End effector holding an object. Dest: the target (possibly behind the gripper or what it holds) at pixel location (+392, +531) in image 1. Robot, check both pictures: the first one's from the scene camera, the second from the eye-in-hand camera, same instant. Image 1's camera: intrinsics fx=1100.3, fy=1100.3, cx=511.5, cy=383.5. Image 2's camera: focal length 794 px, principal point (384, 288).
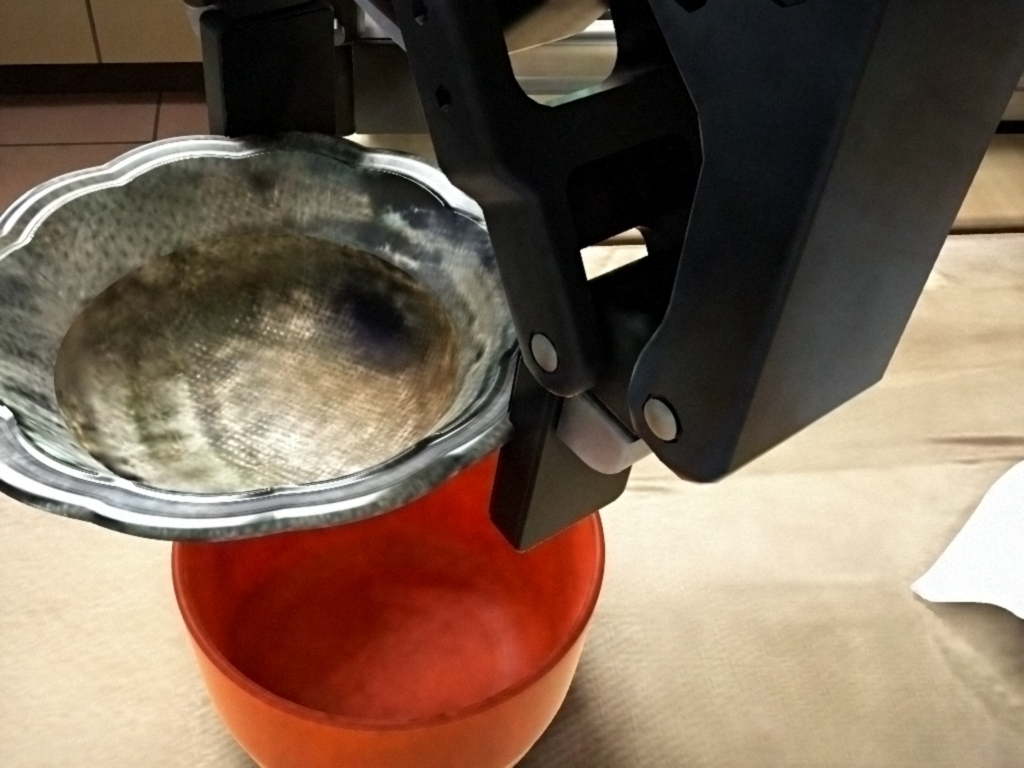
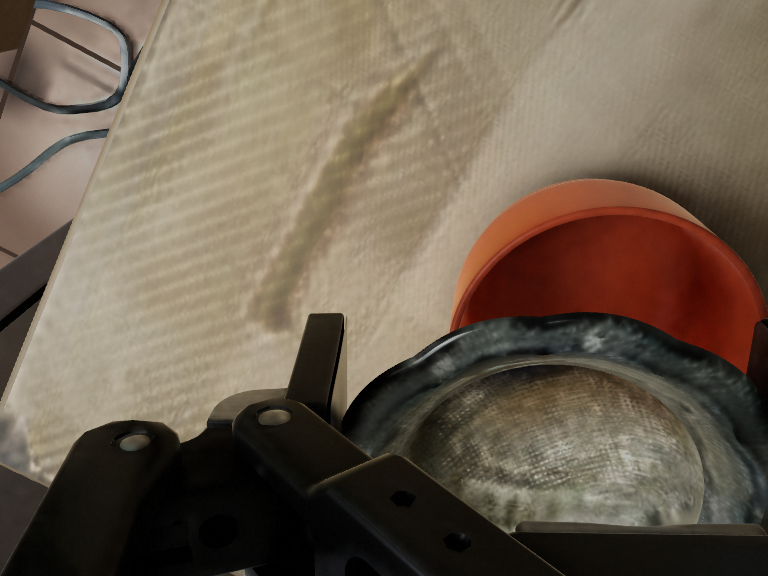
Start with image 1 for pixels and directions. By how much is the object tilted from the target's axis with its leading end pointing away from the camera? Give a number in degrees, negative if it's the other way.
-1.0
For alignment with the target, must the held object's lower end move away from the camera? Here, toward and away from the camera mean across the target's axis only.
No
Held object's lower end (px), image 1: (269, 429)
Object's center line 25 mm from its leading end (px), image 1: (255, 312)
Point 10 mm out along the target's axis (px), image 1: (392, 494)
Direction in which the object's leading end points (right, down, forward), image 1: [-0.07, 0.72, 0.69]
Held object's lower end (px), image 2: (541, 452)
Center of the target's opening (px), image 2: (605, 359)
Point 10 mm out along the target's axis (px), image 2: (613, 380)
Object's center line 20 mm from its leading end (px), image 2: (549, 509)
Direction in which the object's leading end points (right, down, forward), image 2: [0.10, -0.38, 0.92]
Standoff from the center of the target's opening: 19.7 mm
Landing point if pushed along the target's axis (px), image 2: (532, 406)
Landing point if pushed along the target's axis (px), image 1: (278, 504)
